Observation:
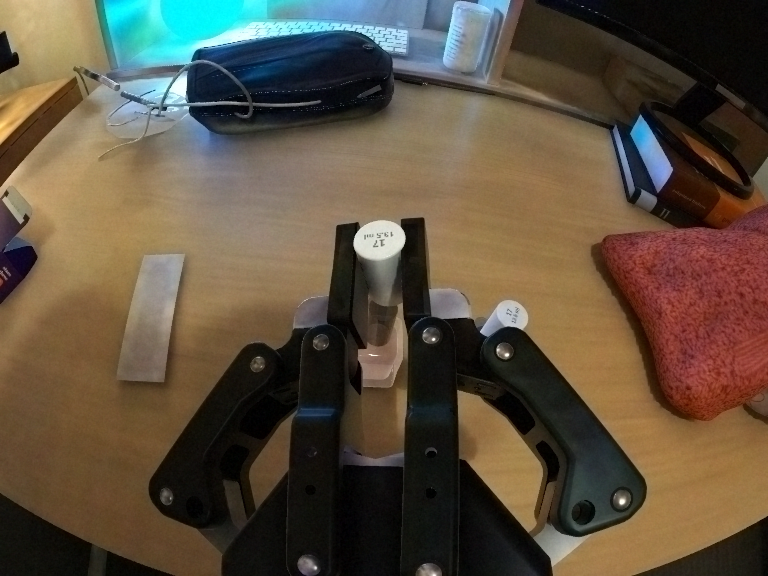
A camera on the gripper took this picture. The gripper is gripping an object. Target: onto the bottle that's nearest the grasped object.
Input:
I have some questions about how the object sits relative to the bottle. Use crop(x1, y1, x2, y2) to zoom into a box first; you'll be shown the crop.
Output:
crop(320, 210, 490, 380)
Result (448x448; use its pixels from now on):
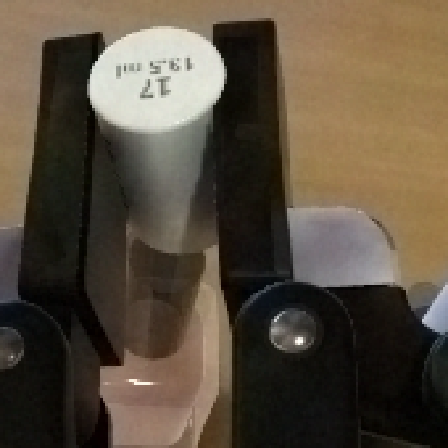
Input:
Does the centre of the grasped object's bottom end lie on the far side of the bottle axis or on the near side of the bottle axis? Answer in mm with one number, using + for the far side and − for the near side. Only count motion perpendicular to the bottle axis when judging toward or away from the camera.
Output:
-7.2
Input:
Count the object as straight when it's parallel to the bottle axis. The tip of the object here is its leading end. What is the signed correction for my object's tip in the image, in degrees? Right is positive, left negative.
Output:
-14°
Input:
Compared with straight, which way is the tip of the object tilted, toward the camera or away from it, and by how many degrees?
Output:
Away from the camera, 4°
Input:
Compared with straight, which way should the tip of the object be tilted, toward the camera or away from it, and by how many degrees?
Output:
Toward the camera, 4°
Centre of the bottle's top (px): [166, 259]
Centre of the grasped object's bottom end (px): [185, 202]
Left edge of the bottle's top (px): [127, 250]
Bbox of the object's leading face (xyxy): [125, 153, 246, 254]
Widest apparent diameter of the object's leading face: 122 px
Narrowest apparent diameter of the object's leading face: 100 px
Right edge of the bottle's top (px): [205, 267]
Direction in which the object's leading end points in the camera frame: [0.14, 0.55, 0.82]
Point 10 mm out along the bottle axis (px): [173, 225]
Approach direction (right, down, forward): [-0.11, 0.57, 0.81]
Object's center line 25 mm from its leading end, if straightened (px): [211, 83]
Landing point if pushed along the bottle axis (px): [164, 296]
